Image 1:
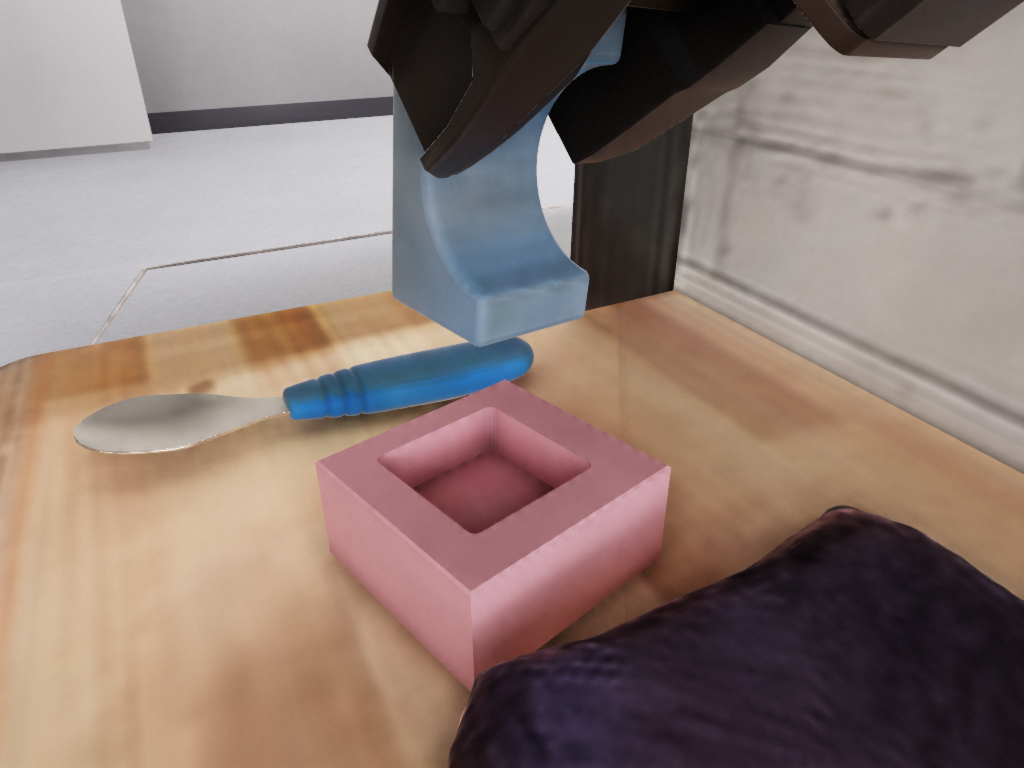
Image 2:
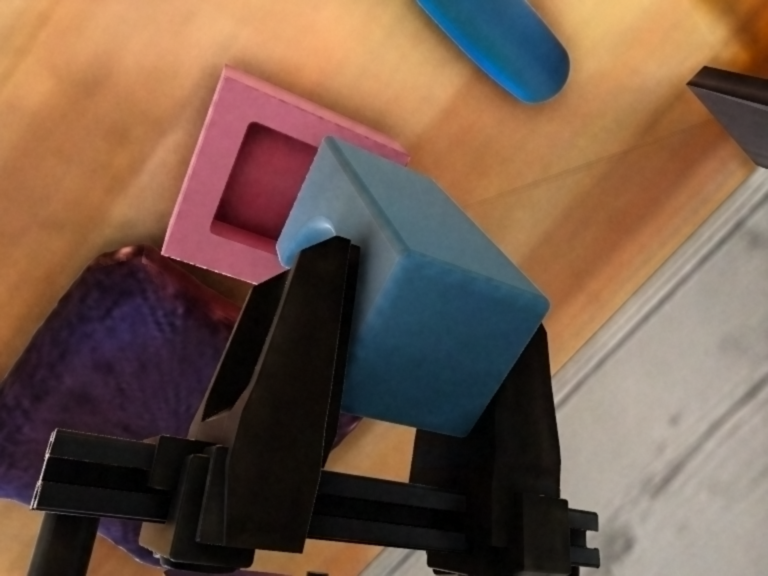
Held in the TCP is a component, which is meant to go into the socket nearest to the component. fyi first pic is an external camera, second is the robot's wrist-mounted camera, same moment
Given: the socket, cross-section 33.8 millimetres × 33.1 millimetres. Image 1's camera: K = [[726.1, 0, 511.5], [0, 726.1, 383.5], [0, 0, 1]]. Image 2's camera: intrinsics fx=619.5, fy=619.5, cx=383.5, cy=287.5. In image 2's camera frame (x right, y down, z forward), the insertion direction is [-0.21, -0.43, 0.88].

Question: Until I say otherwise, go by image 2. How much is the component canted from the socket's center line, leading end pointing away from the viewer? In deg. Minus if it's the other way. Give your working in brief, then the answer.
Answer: Leading end at [354, 211]
50 mm back along its center line: [419, 323]
If it were straight, that would be at [404, 307]
The difference has a component of 21.4 px away from the viewer
At about 4.93 px/mm, that's 21.4 / 4.93 = 4.3 mm
Its tail end leans asin(4.3 / 50) = 5° that way, so its leading end points toward the viewer
=> -5
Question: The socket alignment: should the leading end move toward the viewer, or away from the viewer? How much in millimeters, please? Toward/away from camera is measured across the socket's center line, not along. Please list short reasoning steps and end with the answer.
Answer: Image 2: leading end at [354, 211], socket at [285, 199]
Image 1: leading end at [487, 309], socket at [483, 462]
Let g be the gap along the axis, d the offset away from image 2's camera, and s the offset to the right in image 2
s ≈ 15.4 mm
In image 2 it looks 6.5 mm out along the axis: 0.31 g + 0.94 d - 0.13 s = 6.5
In image 1 it looks 32.2 mm out along the axis: 0.82 g - 0.08 d + 0.57 s = 32.2
Solving: g = 28.5 mm, d = -0.4 mm
=> 0.4 mm away
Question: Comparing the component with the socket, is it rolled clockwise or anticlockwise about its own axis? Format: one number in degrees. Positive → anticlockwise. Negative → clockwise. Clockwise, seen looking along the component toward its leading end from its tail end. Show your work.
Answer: Across its leading end, its midline runs from [328, 264] to [381, 155]
Matched to the socket, that would run from [329, 264] to [380, 155]
So it's rolled about 1° clockwise
=> -1
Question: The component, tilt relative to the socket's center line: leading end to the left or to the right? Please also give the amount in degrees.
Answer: 2 degrees left
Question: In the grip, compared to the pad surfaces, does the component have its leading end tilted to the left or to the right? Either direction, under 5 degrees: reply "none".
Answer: none
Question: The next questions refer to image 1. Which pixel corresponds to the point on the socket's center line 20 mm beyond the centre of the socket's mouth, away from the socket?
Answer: [480, 379]
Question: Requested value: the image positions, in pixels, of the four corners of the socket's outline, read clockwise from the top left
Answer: [373, 458], [490, 405], [594, 465], [473, 536]
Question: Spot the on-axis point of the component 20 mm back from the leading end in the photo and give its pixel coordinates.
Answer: [494, 216]
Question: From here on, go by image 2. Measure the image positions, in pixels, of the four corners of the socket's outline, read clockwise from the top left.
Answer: [250, 119], [363, 166], [316, 269], [207, 232]
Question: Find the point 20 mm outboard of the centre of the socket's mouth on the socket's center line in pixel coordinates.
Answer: [291, 223]
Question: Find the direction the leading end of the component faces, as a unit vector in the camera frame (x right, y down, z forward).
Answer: [-0.27, -0.49, 0.83]
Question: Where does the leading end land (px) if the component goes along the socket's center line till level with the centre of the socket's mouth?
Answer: [336, 179]
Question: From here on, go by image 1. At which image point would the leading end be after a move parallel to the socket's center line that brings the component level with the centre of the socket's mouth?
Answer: [490, 423]
